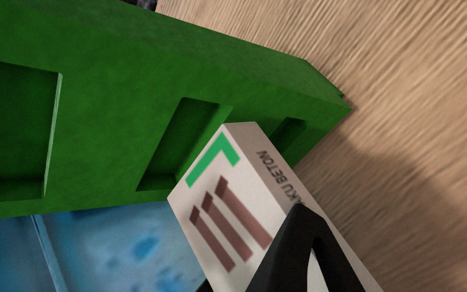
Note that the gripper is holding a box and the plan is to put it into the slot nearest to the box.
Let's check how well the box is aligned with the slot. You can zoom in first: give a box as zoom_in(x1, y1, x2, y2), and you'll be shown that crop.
zoom_in(70, 10, 340, 280)
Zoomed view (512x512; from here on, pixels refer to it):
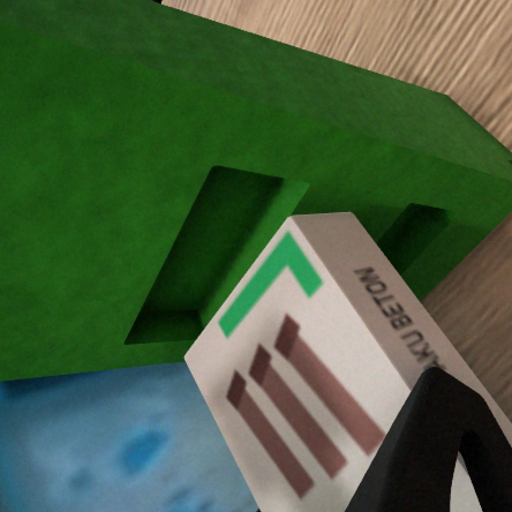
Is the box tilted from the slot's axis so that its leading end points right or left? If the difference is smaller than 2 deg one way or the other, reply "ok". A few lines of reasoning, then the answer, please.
Leading end at (261, 288)
50 mm back along its center line: (355, 443)
If it were straight, that would be at (335, 451)
The difference has a component of 24.2 px right
At about 4.04 px/mm, that's 24.2 / 4.04 = 6.0 mm
Its back end leans asin(6.0 / 50) = 7° that way, so its leading end points left
=> left
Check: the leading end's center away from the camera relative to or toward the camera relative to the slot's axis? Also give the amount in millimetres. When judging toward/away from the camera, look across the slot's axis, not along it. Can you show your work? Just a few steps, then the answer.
Leading end at (261, 288), slot at (210, 270)
Gap along the axis ≈ 7.0 mm
Pushed straight in, it lands at (252, 270)
Its miss has a component of 16.9 px away from the camera
Scale that way ≈ 1.94 px/mm
Offset = 16.9 / 1.94 = 8.7 mm
=> away, 8.7 mm
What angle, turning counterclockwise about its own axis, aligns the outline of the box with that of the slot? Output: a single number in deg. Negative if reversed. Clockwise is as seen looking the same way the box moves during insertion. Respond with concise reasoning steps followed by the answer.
Across its leading end, its midline runs from (227, 295) to (290, 282)
Matched to the slot, that would run from (227, 295) to (290, 282)
So it's rolled about 0°
=> 0
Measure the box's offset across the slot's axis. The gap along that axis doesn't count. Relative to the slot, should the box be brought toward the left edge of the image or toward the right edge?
It should be brought toward the left edge.
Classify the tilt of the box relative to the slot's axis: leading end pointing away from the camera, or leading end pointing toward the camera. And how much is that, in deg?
toward, 10 deg
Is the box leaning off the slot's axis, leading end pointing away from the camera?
no
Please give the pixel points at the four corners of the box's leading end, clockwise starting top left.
(288, 213), (352, 210), (242, 338), (181, 357)
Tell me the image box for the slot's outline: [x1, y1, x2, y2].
[122, 164, 311, 345]
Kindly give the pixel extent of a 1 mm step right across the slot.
3.6
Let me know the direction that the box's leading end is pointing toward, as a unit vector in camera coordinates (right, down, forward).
[-0.52, -0.77, 0.36]
